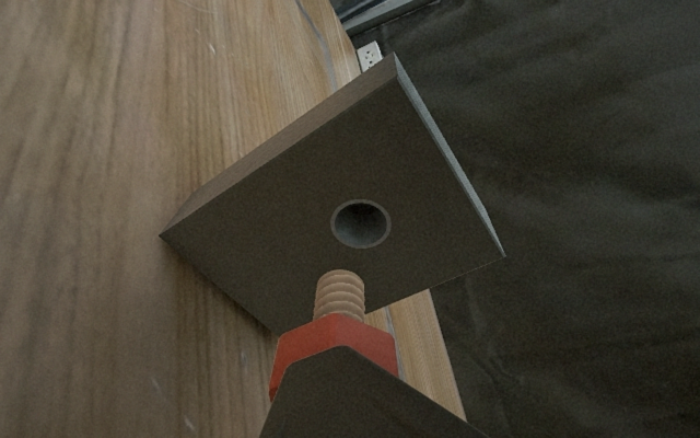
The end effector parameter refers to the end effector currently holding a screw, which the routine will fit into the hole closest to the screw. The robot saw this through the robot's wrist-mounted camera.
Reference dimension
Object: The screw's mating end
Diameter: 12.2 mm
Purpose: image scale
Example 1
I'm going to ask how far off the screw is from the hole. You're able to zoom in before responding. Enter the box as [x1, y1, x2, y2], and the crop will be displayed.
[250, 70, 520, 340]
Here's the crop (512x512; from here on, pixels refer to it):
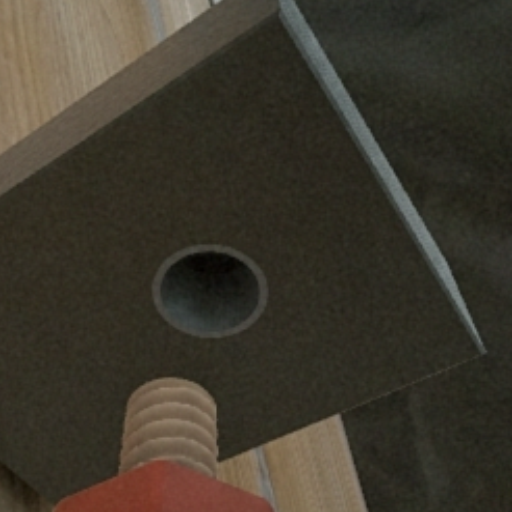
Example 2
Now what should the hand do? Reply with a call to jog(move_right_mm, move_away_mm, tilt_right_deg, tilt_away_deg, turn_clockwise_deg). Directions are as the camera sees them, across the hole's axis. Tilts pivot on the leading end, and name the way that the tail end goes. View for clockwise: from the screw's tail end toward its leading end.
jog(4.4, 4.3, -3, 3, 0)
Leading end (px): (171, 407)
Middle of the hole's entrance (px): (209, 293)
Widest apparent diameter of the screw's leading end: 90 px
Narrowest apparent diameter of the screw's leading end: 67 px
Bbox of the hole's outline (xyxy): [160, 251, 259, 331]
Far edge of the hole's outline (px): (206, 331)
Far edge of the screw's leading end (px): (169, 440)
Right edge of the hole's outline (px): (259, 297)
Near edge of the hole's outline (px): (213, 251)
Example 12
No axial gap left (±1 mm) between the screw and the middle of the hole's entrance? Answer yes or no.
No
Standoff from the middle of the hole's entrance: 33 mm
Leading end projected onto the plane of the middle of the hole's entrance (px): (186, 271)
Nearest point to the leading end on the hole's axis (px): (201, 432)
